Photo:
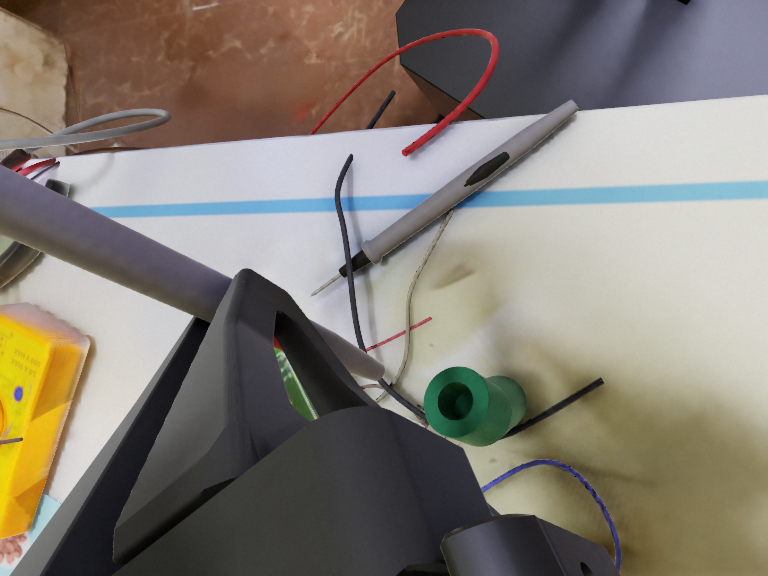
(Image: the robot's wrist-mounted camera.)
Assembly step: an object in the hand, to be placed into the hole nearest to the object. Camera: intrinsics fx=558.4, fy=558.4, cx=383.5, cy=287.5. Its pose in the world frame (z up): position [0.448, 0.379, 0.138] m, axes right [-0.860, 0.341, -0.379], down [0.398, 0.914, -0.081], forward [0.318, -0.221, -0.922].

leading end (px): (377, 371)
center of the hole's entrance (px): (455, 401)
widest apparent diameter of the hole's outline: 38 px
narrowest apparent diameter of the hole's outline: 35 px
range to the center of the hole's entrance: 21.2 cm
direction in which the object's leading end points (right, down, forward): [0.56, 0.37, 0.74]
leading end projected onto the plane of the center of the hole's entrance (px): (440, 401)
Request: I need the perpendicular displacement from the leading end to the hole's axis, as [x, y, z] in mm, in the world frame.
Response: [-5.5, 1.8, 0.8]
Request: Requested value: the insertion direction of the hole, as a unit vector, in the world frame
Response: [-0.04, 0.32, -0.95]
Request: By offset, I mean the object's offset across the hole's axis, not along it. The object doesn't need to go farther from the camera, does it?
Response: No, it doesn't.
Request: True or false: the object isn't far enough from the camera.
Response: False
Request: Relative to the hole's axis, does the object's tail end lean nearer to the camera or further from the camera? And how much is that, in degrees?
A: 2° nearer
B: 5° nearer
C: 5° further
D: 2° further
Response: C
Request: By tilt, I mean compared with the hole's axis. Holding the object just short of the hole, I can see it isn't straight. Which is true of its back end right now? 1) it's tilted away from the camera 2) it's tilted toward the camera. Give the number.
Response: 1
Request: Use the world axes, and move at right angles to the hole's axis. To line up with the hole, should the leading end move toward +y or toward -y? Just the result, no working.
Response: +y
